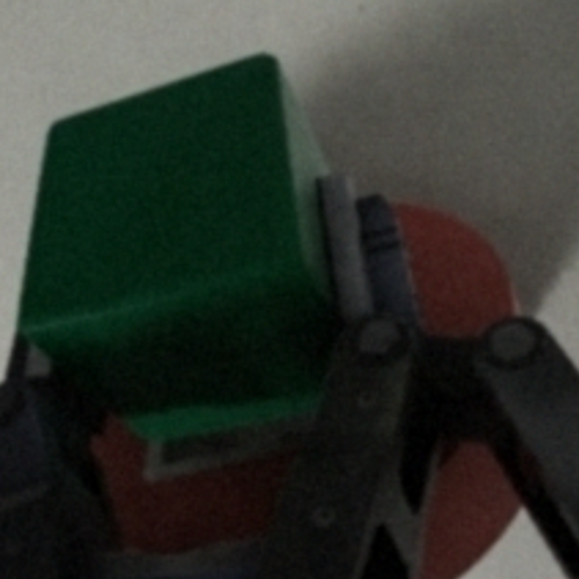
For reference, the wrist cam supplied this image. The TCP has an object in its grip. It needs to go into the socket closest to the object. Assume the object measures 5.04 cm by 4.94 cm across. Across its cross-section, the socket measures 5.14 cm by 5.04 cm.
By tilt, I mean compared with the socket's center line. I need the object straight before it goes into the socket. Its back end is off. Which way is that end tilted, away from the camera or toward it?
Toward the camera.
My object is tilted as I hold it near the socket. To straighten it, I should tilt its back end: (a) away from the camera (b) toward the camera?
a
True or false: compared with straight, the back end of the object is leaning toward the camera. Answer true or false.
true
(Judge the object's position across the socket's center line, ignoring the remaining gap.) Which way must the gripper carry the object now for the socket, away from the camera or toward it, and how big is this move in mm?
Away from the camera, 3.8 mm.
